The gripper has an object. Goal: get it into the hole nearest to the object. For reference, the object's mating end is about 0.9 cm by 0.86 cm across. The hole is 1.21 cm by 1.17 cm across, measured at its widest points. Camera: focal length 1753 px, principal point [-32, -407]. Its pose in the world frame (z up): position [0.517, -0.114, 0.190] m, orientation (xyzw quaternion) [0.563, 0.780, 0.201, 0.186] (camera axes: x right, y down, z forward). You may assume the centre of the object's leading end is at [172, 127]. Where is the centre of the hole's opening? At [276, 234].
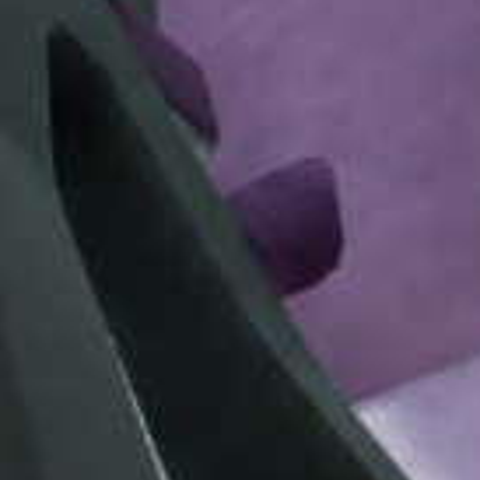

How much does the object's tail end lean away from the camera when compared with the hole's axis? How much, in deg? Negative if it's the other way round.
-10
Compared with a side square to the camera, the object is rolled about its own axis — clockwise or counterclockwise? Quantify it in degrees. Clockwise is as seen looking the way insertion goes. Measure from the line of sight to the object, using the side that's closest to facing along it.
clockwise, 32 degrees
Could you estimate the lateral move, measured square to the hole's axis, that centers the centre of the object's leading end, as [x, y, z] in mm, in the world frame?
[0.0, 0.0, 0.5]
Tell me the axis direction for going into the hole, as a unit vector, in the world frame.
[0.55, 0.83, 0.00]
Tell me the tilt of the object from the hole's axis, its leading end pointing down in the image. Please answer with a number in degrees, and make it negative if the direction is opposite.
-5
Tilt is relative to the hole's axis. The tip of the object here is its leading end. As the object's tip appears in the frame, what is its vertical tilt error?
Tip tilted up
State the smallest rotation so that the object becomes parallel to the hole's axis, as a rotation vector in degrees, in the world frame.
[9, -6, 1]
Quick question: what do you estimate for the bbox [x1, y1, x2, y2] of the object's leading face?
[122, 64, 224, 191]
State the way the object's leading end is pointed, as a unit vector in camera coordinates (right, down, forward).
[0.61, 0.58, 0.53]
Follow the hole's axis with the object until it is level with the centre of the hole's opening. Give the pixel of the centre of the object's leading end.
[276, 228]
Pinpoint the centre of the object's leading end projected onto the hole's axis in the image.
[172, 132]
